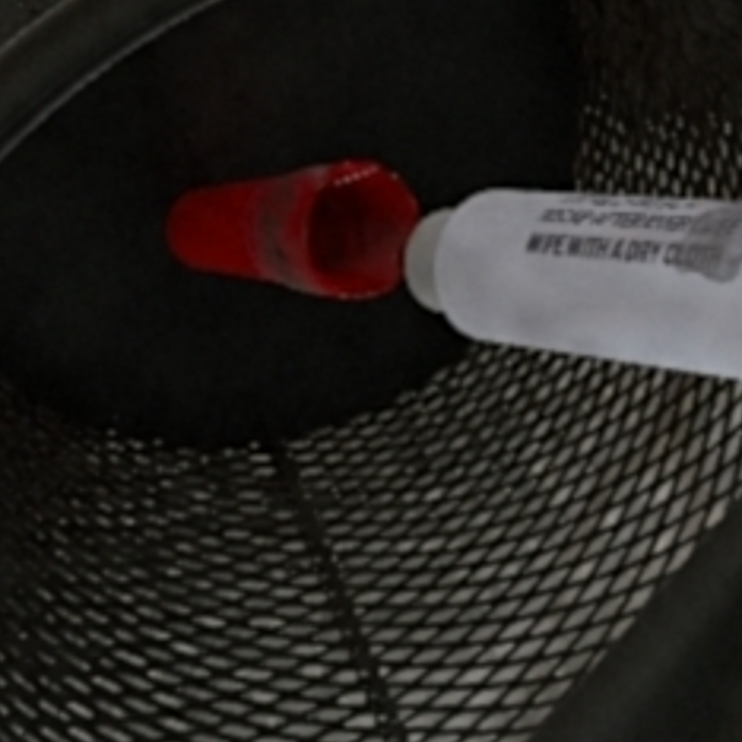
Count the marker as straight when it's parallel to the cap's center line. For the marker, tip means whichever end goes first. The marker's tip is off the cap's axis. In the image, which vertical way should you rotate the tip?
Down
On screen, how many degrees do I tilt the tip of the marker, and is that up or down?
2°, down
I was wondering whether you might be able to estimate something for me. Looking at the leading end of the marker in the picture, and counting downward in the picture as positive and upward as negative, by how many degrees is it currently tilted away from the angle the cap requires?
-2°
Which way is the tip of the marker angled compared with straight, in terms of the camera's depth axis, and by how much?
Toward the camera, 2°
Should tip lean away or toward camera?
away
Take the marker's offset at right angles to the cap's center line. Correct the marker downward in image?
No
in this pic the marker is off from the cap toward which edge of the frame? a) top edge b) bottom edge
b
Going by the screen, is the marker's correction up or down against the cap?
The correction is up on the screen.
